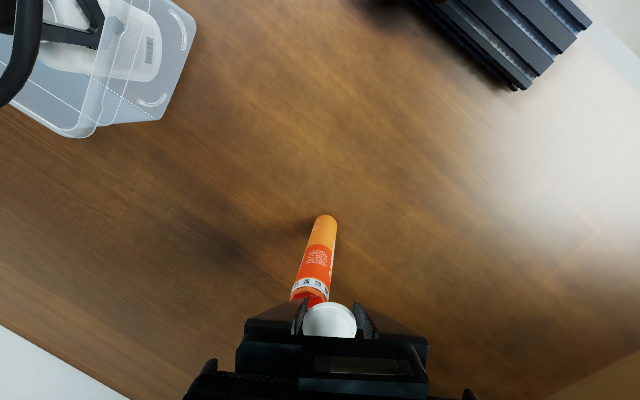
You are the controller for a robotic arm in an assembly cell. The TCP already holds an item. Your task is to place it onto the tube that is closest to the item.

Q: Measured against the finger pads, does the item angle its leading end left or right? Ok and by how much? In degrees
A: Can't tell exactly from this view: probably between 27.0° left and 3.0° right. I'd look again from closer, or from another side.

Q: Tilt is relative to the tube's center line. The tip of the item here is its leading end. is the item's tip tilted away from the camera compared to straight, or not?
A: yes

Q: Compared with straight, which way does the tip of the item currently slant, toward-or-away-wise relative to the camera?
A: Away from the camera

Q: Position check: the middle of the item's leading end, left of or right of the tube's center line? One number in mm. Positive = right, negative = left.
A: 16.2

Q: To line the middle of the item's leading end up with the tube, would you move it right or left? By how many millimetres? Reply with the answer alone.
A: Left, 16.2 mm
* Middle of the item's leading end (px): (329, 323)
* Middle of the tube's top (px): (307, 306)
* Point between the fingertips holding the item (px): (329, 305)
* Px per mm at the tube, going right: 1.4
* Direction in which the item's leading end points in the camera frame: [0.04, -0.29, 0.96]
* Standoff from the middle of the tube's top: 11.5 mm
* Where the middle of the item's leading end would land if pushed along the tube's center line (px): (330, 310)
